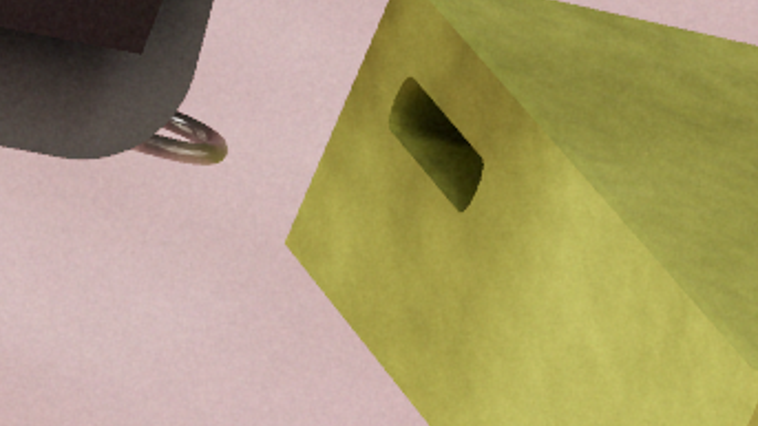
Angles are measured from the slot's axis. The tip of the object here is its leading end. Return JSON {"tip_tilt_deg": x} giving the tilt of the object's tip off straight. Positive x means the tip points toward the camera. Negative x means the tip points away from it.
{"tip_tilt_deg": 12}
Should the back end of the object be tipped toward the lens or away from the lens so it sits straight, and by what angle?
Toward the lens, 12°
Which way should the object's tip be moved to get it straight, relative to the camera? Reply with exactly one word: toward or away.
away
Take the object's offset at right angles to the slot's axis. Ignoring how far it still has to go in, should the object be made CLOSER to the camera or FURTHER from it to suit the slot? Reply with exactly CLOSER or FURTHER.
CLOSER
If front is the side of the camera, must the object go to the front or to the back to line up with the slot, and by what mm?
To the front, 2.8 mm.
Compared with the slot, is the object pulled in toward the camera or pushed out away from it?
Pushed out
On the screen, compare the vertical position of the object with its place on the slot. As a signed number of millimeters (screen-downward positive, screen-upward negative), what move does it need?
-2.2 mm
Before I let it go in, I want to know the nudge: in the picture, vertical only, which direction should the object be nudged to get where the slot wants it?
Up
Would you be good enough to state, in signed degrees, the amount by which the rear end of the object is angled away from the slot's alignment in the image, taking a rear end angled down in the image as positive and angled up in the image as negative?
-3°
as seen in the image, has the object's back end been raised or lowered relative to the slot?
it's been raised.
